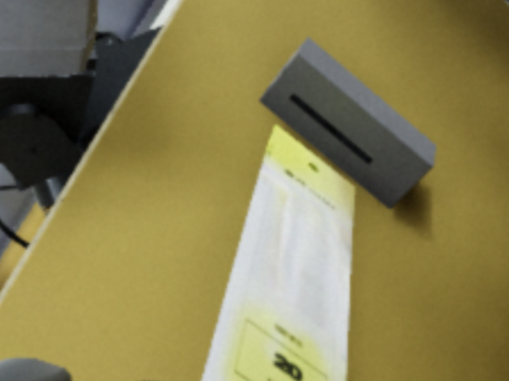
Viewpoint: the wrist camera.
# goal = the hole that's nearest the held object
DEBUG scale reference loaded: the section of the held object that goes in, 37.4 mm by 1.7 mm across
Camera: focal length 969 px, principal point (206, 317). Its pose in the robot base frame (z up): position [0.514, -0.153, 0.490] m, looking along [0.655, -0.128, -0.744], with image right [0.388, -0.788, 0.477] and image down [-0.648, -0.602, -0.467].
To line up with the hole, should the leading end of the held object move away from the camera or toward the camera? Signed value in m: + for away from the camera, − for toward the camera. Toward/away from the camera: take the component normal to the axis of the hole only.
-0.0073
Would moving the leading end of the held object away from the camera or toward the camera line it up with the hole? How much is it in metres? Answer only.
Toward, 0.0073 m
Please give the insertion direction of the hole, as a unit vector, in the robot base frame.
[0.96, 0.00, -0.28]
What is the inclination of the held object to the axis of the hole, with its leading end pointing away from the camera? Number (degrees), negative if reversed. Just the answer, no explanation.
3
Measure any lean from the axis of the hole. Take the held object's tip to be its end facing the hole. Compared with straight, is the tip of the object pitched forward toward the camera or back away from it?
The tip is pitched back away from the camera.
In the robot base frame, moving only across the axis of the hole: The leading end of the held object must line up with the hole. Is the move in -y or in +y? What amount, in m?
+y, 0.0007 m
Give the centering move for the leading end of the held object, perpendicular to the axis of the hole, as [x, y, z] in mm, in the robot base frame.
[2.1, 0.7, 7.1]
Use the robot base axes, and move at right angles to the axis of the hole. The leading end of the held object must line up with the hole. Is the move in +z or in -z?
+z
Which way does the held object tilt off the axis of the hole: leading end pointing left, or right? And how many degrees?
Left, 5°
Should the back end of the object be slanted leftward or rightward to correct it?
It should be slanted leftward.
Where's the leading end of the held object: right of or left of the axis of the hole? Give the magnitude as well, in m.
Left, 0.0017 m
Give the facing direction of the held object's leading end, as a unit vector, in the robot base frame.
[0.94, 0.07, -0.35]
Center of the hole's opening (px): (331, 129)
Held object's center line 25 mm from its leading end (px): (311, 182)
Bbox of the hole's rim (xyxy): [288, 92, 373, 164]
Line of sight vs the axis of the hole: 20°
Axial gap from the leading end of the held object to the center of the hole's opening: 0.0130 m
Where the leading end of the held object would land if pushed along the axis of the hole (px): (320, 144)
